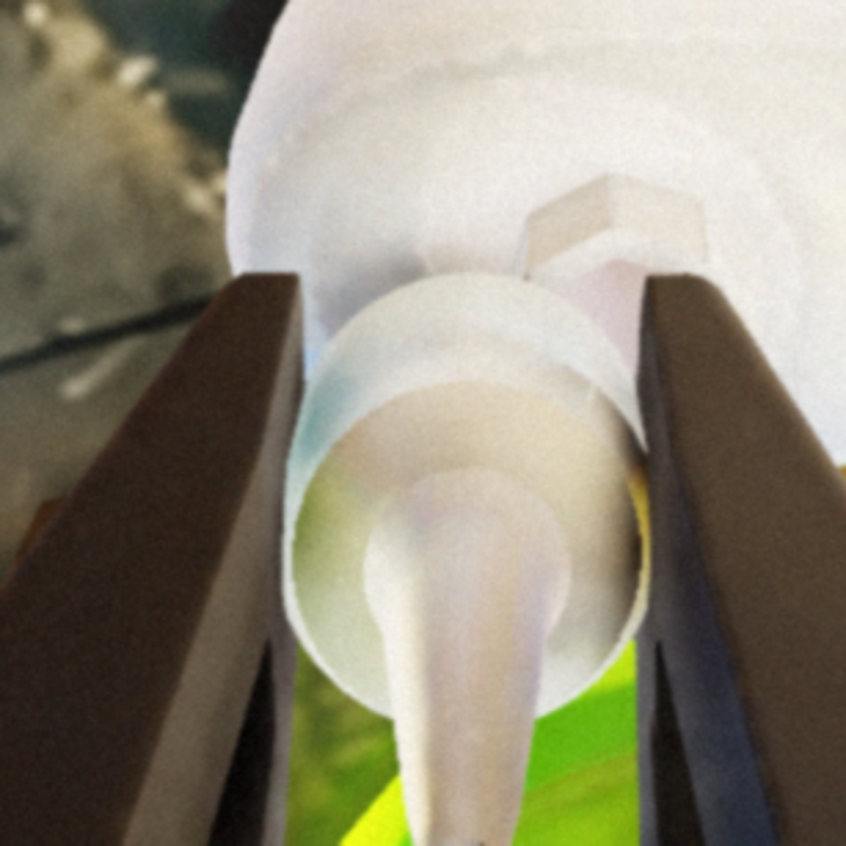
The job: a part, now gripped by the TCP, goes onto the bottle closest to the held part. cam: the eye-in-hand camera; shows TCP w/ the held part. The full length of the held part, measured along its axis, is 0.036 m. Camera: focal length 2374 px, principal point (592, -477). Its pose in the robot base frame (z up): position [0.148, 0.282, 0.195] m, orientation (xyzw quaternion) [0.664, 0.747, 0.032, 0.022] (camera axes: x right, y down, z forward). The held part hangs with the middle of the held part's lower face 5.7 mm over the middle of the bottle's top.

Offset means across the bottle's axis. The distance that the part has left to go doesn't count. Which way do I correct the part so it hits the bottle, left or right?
right
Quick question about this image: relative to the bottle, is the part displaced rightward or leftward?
It's displaced leftward.
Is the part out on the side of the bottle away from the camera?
Yes
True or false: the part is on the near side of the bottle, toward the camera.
False
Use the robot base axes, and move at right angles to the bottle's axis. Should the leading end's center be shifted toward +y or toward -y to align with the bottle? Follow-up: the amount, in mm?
7.0 mm +y
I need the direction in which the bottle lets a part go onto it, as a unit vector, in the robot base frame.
[0.00, 0.00, -1.00]
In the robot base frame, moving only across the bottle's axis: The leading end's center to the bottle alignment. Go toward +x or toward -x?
-x
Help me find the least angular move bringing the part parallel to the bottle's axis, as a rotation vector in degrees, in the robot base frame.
[1, 5, 0]
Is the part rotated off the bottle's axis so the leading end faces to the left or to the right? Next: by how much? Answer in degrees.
2 degrees left
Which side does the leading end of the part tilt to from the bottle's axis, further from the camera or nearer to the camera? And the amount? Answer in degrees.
5 degrees further
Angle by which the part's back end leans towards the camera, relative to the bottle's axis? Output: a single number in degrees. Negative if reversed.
5
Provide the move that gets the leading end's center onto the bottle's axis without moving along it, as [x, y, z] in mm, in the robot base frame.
[-3.0, 7.0, 0.0]
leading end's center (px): (469, 451)
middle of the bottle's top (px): (624, 353)
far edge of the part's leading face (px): (466, 630)
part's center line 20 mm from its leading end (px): (465, 650)
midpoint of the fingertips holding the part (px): (471, 379)
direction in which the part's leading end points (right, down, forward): [-0.04, 0.02, 1.00]
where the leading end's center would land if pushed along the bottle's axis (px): (474, 396)
